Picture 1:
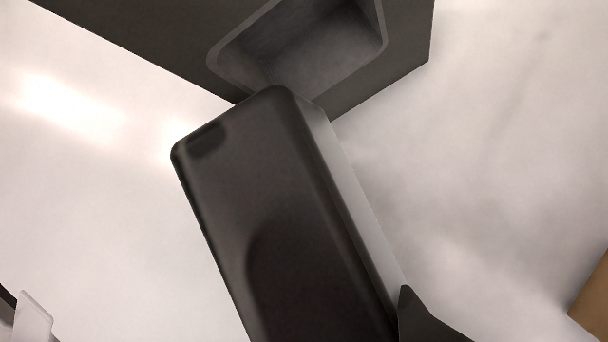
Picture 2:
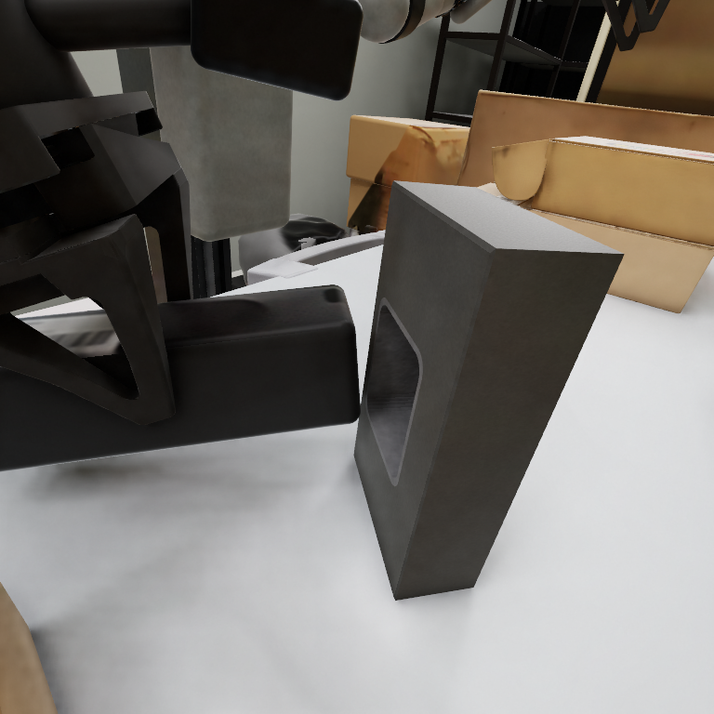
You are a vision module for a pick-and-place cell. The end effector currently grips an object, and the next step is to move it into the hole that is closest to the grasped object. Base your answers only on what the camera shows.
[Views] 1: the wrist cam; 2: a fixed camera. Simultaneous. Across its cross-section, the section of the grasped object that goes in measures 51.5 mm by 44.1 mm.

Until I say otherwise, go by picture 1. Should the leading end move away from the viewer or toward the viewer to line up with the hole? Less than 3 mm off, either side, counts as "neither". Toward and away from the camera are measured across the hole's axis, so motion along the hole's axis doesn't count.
Toward

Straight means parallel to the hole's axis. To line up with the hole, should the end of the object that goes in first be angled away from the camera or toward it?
away
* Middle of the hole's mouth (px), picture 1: (312, 53)
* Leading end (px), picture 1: (252, 122)
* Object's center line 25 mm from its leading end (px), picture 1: (282, 184)
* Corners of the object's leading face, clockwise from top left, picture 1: (163, 146), (273, 75), (317, 104), (240, 148)
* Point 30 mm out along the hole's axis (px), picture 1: (354, 128)
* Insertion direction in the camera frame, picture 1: [-0.43, -0.87, 0.24]
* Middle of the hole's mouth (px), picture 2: (388, 389)
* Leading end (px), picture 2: (352, 351)
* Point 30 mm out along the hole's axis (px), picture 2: (311, 392)
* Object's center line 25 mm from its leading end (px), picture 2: (296, 358)
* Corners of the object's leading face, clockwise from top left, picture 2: (343, 283), (356, 325), (362, 422), (349, 370)
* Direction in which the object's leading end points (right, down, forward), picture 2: [0.99, -0.12, 0.10]
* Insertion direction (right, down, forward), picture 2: [0.97, -0.02, 0.23]
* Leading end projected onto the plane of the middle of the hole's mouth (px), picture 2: (369, 351)
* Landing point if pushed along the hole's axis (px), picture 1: (244, 104)

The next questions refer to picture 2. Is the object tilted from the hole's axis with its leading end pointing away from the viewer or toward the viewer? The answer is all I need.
Toward

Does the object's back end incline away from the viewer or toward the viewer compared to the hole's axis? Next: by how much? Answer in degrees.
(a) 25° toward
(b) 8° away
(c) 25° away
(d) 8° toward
b
